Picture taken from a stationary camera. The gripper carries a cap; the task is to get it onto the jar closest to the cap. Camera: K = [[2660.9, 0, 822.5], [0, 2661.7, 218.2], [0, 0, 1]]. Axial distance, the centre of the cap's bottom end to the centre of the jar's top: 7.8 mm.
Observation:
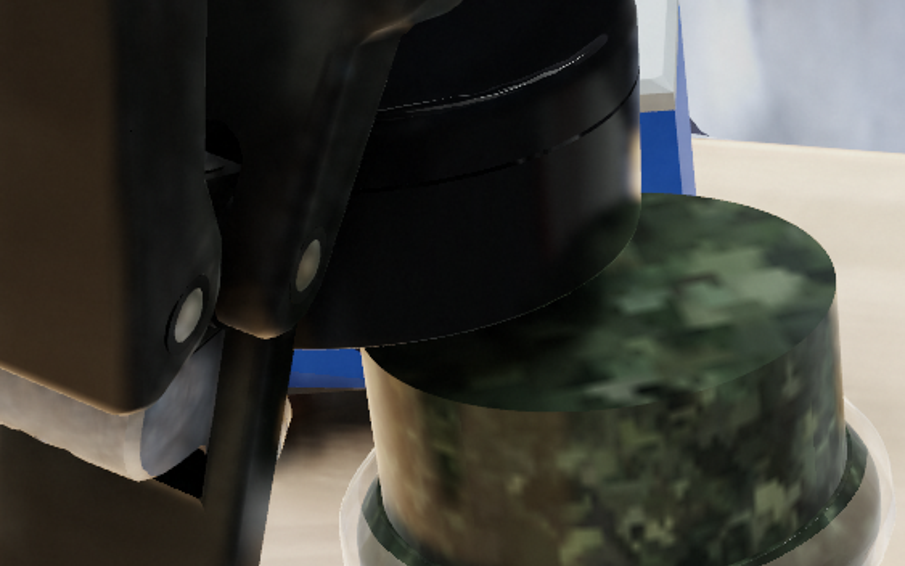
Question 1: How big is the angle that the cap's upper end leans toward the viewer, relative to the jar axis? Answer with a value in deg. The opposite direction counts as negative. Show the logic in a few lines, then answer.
Bottom at [351, 212]
10 mm back along its center line: [344, 105]
If it were straight, that would be at [335, 105]
The difference has a component of 1.1 px toward the viewer
At about 4.44 px/mm, that's 1.1 / 4.44 = 0.2 mm
Its upper end leans asin(0.2 / 10) = 1° that way, so its bottom points away from the viewer
So: 1
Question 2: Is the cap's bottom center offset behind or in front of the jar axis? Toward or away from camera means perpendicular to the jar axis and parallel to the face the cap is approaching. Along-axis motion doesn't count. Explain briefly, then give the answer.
Bottom at [351, 212], jar at [597, 293]
Gap along the axis ≈ 7.8 mm
Pushed straight on, it lands at [363, 293]
Its miss has a component of 29.9 px away from the viewer
Scale that way ≈ 5.08 px/mm
Offset = 29.9 / 5.08 = 5.9 mm
So: Behind
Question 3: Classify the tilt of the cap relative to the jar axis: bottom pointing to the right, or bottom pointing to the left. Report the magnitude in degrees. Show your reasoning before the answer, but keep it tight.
Bottom at [351, 212]
10 mm back along its center line: [344, 105]
If it were straight, that would be at [335, 105]
The difference has a component of 9.0 px to the right
At about 12.01 px/mm, that's 9.0 / 12.01 = 0.7 mm
Its upper end leans asin(0.7 / 10) = 4° that way, so its bottom points to the left
So: 4 deg left
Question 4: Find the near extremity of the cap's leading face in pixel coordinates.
[355, 350]
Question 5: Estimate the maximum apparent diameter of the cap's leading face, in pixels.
587
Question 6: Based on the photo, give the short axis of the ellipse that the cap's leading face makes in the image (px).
252
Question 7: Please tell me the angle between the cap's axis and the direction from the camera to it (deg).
64
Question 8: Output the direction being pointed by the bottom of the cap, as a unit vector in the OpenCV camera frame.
[-0.02, 0.90, 0.44]
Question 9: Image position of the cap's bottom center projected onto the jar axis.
[589, 211]
